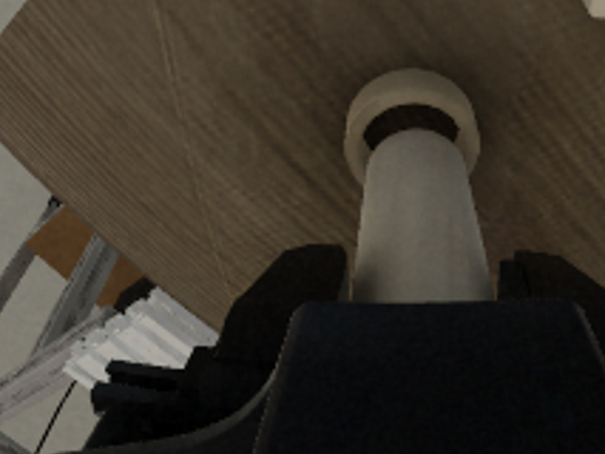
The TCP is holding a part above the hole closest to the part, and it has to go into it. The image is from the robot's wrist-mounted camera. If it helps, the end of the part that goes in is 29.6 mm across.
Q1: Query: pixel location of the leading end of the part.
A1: (416, 174)
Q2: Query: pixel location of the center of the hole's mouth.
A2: (412, 151)
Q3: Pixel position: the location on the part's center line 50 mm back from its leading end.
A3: (424, 262)
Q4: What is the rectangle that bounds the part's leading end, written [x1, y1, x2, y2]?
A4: [366, 128, 465, 217]
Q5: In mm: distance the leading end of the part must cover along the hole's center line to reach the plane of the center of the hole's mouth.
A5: 8.1 mm
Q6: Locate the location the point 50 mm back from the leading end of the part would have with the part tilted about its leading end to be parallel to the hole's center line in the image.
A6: (425, 290)
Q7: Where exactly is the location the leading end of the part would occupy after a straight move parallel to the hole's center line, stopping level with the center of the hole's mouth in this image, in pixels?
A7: (414, 160)
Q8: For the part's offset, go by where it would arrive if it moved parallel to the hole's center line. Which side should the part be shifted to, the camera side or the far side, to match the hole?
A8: The camera side, 3.4 mm.
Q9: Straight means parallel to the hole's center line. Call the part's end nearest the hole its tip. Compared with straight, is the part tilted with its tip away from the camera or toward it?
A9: It's tilted with its tip away from the camera.
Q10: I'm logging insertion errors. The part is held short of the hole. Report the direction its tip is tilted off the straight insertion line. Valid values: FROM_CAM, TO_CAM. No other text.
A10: FROM_CAM
